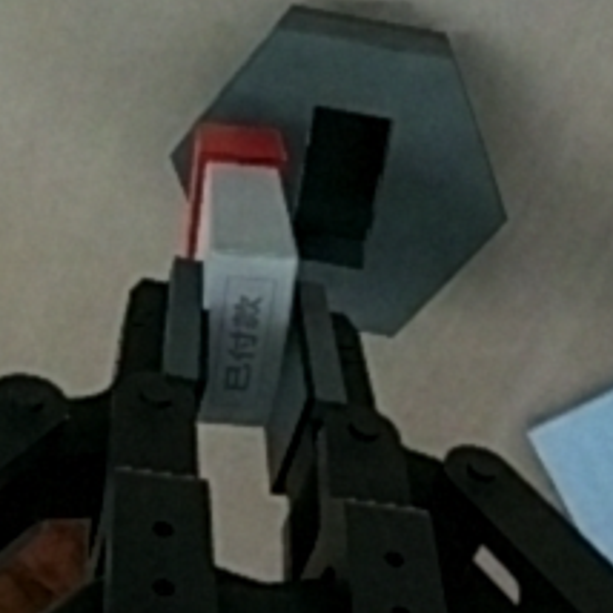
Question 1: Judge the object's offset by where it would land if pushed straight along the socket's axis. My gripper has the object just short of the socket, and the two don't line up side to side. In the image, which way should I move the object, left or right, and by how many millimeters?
Right, 24 mm

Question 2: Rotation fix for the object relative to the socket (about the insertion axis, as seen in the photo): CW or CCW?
CW

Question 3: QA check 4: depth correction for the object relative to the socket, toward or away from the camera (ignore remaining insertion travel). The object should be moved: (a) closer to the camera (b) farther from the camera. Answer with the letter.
a

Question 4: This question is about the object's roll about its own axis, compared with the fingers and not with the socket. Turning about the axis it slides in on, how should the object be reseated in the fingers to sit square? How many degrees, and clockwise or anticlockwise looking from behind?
6.3 degrees clockwise

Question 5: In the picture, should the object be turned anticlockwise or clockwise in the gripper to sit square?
clockwise

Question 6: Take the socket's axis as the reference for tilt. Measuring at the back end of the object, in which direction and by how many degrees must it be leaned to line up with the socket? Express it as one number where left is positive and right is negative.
+10.8°

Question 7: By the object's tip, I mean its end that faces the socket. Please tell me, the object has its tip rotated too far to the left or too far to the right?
Too far to the left.

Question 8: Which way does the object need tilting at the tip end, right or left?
Right
